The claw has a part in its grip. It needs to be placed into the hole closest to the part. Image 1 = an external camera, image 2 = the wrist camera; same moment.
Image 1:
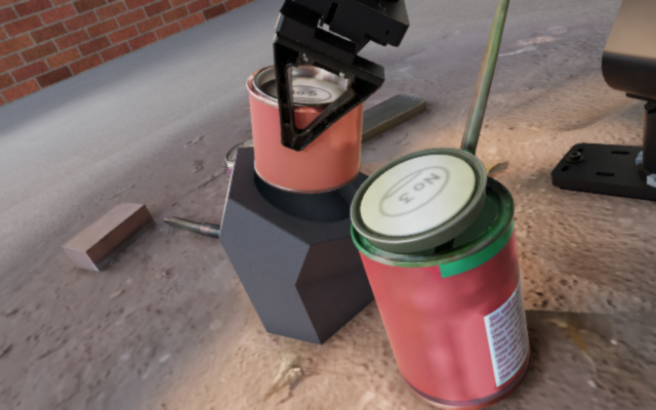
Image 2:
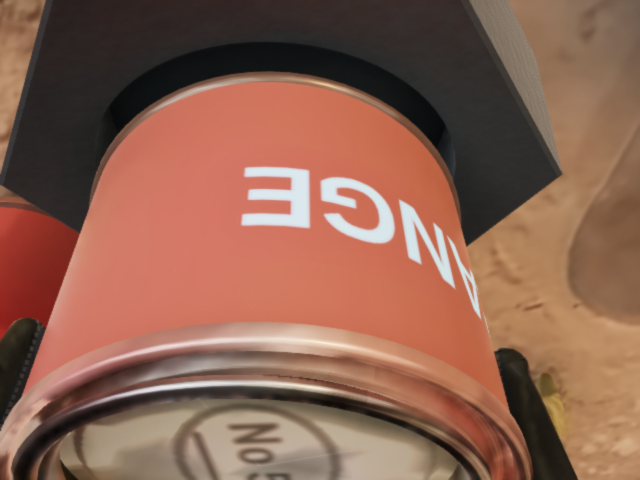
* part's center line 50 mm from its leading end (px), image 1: [307, 102]
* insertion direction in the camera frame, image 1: [-0.29, 0.76, 0.58]
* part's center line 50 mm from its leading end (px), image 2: [264, 434]
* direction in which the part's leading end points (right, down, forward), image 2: [0.00, -0.66, 0.75]
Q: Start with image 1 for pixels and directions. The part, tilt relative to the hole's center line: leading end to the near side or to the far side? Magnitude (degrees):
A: far side, 2 deg
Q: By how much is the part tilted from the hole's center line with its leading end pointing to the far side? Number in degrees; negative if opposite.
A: +2
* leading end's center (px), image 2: [277, 236]
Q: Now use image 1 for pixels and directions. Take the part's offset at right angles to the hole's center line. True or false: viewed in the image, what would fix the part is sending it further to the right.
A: True
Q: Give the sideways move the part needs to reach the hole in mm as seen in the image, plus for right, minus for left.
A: +6 mm
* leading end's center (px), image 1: [307, 163]
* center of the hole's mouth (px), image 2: [277, 180]
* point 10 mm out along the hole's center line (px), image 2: [275, 214]
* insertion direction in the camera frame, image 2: [0.00, -0.84, 0.54]
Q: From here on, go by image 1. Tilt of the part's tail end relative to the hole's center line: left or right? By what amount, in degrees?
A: left, 15 deg
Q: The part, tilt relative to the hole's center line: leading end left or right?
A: right
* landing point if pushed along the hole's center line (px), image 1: [301, 184]
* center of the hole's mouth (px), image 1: [307, 186]
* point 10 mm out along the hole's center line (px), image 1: [311, 176]
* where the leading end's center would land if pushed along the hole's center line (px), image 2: [280, 166]
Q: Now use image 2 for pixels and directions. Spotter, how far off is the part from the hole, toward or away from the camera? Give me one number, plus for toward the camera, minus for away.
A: +6 mm
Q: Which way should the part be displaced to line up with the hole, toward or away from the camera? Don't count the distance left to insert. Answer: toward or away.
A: away
